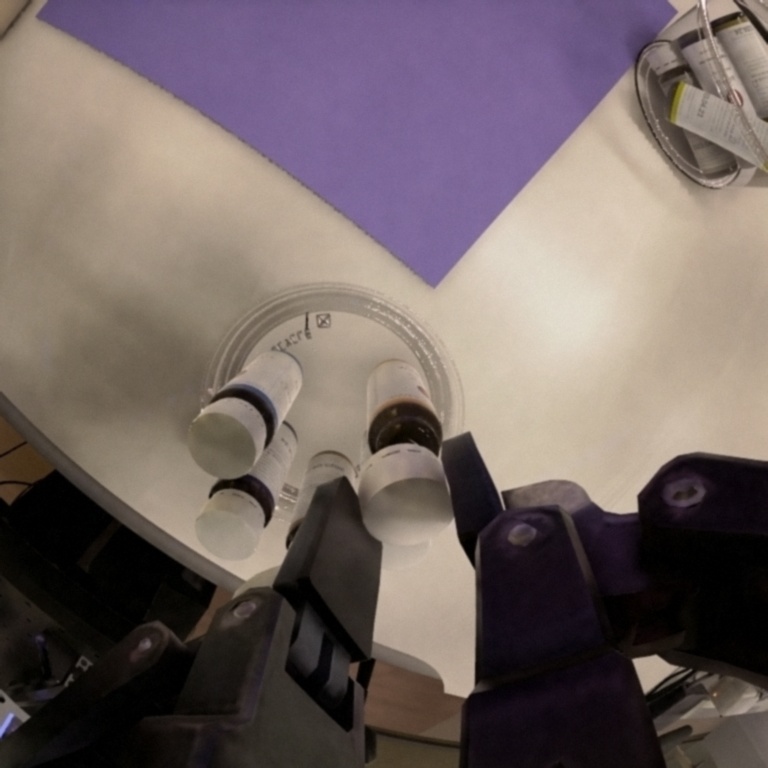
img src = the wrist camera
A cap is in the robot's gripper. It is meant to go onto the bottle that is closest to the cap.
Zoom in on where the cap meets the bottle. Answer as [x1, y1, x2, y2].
[340, 350, 510, 520]
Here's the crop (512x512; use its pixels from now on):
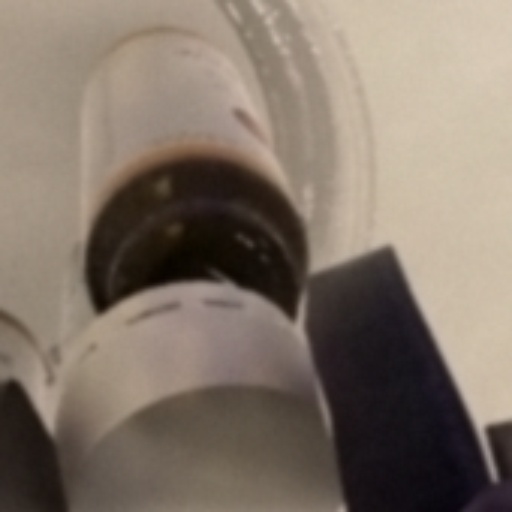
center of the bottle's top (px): (205, 307)
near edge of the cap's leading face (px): (165, 282)
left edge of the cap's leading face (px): (60, 411)
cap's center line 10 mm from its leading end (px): (205, 465)
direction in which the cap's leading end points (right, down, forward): [-0.13, -0.42, 0.90]
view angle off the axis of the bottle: 27°

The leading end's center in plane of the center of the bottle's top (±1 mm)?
no
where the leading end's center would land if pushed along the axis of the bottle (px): (169, 288)

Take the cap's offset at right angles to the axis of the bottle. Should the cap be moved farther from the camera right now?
Yes

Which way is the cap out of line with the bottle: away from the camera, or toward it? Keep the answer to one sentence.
It is out of line toward the camera.

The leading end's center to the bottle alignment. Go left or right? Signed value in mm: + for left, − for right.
-3

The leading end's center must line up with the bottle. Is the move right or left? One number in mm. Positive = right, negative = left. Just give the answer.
3

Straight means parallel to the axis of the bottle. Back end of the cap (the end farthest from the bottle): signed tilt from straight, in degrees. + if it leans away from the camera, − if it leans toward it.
9°
